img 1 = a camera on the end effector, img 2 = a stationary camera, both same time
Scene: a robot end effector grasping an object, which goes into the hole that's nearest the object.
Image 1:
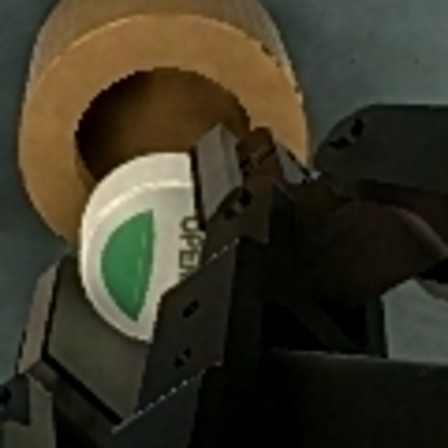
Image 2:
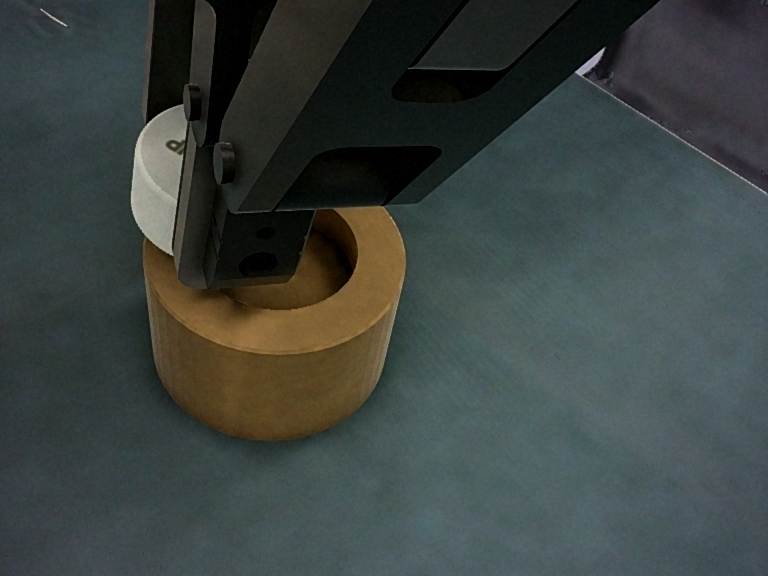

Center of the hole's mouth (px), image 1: (164, 152)
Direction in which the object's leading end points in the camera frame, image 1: [-0.07, -0.39, 0.92]
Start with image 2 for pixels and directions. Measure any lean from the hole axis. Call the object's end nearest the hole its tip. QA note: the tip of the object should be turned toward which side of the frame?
Right
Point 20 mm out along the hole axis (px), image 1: (170, 208)
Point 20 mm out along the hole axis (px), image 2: (282, 171)
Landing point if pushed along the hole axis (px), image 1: (167, 222)
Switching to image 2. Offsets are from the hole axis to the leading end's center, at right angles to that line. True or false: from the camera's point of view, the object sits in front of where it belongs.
False
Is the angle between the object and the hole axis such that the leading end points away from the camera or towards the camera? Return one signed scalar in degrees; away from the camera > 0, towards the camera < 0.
3
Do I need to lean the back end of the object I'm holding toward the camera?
No.
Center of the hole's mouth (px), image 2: (277, 246)
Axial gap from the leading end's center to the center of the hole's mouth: 4.2 mm
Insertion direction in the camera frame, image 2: [-0.14, 0.64, 0.75]
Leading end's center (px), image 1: (168, 234)
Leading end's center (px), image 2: (212, 205)
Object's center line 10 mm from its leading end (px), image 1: (169, 257)
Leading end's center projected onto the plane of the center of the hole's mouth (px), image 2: (213, 220)
